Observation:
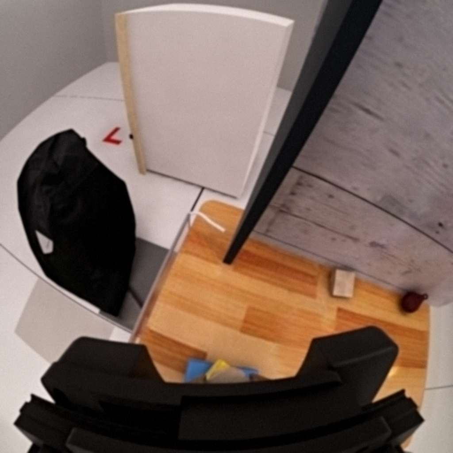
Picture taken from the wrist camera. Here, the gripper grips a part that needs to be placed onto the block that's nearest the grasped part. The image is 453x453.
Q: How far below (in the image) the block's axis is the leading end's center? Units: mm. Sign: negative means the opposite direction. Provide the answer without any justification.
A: -2.8

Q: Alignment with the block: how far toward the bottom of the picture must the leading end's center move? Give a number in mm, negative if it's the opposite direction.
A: 2.8

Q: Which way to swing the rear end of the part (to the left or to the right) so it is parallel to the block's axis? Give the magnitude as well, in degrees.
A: Hard to tell from this view: somewhere between 13.0 deg left and 15.0 deg right. I'd look again from closer, or from another side.

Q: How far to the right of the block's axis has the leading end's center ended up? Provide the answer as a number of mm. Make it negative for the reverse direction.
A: 0.1

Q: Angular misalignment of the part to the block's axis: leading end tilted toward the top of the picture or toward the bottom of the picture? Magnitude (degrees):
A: Unclear from this view: probably between 8.0 deg up and 20.0 deg down. I'd look again from closer, or from another side.
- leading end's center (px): [228, 385]
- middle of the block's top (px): [227, 387]
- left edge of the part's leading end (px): [207, 385]
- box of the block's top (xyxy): [196, 360, 256, 414]
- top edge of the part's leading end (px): [228, 366]
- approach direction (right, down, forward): [-0.12, 0.51, 0.85]
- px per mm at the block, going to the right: 1.3
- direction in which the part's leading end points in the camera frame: [0.00, 0.53, 0.85]
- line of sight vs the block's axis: 12.7 deg

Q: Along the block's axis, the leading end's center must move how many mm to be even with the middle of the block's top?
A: Can't tell exactly when looking along the axis: probably 0 to 11 mm. A side view would settle it.
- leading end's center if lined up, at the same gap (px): [228, 389]
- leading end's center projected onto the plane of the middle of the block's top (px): [227, 384]
